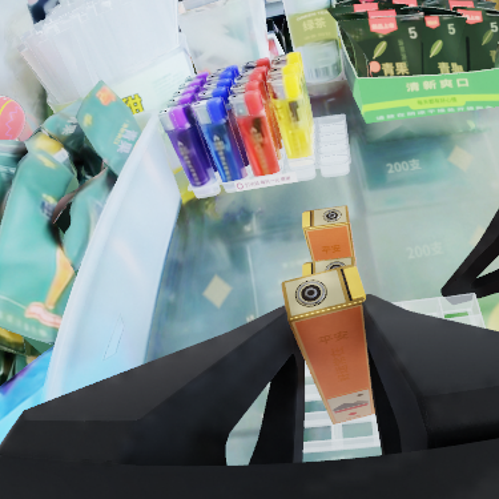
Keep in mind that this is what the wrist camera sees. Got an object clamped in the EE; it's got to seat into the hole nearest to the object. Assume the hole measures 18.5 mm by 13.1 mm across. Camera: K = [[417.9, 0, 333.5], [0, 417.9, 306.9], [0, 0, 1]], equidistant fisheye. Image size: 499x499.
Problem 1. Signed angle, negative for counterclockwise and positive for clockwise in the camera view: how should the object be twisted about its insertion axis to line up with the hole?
9.4°
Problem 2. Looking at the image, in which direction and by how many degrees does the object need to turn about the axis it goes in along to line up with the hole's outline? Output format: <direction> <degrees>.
clockwise 9.4
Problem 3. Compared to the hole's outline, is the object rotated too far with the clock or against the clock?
against
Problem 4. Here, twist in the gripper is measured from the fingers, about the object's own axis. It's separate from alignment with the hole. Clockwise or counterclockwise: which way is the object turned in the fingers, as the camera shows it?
counterclockwise
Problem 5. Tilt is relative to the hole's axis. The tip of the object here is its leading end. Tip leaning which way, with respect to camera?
Away from the camera.
